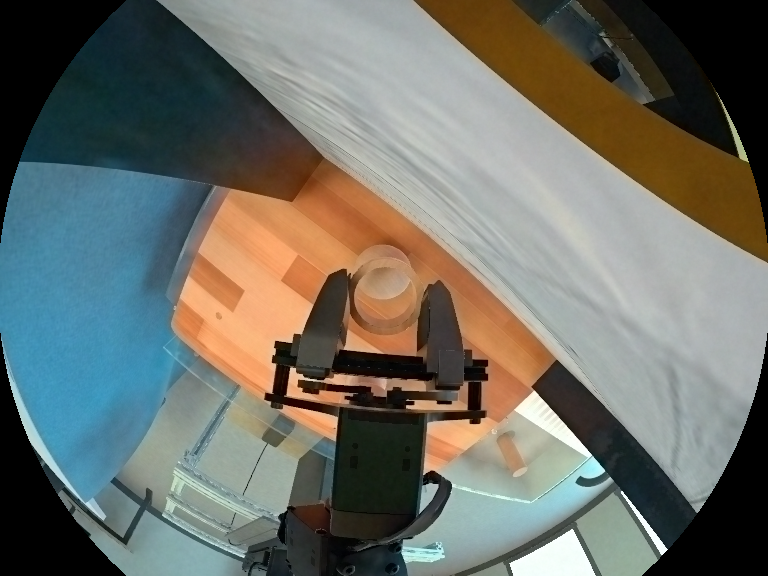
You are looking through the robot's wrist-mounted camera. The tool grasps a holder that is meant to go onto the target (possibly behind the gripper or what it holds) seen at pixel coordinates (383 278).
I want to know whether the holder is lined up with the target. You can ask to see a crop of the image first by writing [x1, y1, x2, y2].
[330, 230, 450, 350]
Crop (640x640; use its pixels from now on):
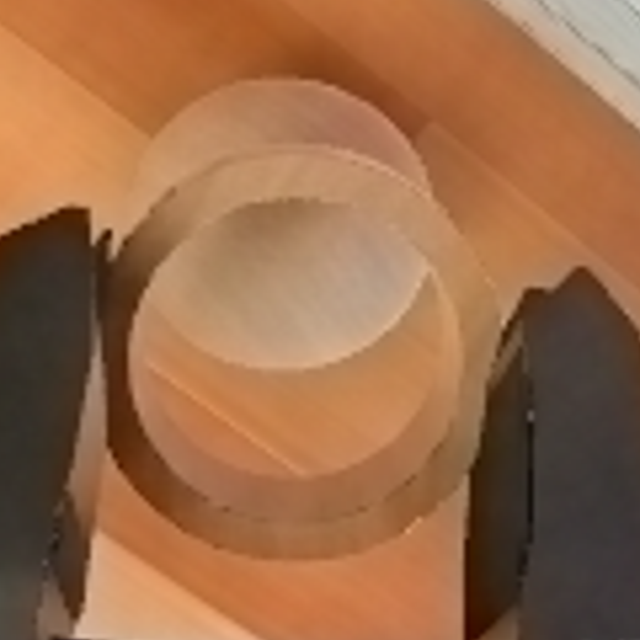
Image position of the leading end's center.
x=292, y=333
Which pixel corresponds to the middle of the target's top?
x=284, y=259
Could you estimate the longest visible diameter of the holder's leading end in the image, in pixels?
380
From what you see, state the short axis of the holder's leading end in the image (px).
370
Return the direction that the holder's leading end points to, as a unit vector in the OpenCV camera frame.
[-0.02, -0.18, 0.98]
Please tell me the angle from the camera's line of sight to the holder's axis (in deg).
11.2
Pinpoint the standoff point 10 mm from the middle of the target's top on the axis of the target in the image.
x=287, y=281
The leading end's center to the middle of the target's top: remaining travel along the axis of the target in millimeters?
Hard to tell at this size: roughly 23 to 41 mm. A closer look would help.
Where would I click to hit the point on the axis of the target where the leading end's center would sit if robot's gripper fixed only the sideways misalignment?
x=293, y=322
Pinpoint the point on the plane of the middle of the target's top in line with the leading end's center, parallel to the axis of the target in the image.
x=283, y=269
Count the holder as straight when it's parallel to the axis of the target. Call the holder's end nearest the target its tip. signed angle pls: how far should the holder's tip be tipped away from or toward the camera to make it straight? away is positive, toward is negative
-6.8°
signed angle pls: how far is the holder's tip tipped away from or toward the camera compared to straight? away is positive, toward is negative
+6.8°
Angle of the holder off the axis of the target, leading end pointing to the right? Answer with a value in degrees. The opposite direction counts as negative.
0.2
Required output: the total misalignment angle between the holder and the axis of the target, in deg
6.8
